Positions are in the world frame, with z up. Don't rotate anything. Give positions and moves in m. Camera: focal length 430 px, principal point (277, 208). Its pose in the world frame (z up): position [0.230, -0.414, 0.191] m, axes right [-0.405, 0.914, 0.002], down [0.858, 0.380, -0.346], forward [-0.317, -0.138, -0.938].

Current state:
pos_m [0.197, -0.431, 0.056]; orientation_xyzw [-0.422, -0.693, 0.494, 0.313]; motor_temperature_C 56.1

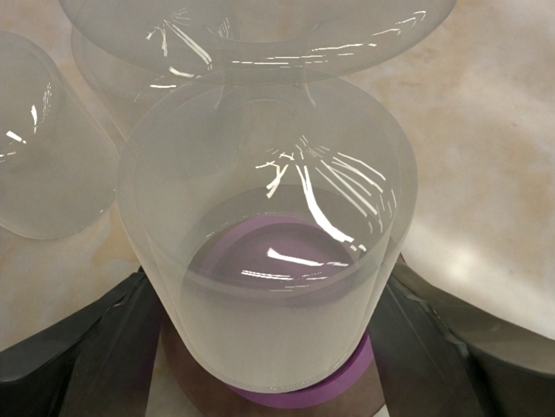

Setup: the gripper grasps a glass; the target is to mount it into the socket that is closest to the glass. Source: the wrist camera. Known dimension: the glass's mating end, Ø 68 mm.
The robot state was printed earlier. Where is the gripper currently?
[0.197, -0.431, 0.056]
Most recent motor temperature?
56.1 C
